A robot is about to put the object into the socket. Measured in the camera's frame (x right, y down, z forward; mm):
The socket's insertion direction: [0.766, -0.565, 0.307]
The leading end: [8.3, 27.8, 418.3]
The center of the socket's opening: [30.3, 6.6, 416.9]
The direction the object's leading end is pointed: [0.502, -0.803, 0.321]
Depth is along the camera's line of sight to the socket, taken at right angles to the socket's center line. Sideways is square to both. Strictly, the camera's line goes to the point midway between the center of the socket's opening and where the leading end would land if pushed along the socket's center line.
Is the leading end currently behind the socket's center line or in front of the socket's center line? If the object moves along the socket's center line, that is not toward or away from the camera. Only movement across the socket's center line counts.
Behind
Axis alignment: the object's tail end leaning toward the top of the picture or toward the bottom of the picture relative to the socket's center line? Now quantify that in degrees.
20 degrees down
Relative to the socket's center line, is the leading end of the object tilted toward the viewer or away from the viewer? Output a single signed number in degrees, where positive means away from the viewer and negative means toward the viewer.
1
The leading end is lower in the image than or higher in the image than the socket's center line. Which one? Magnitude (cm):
0.33 cm lower
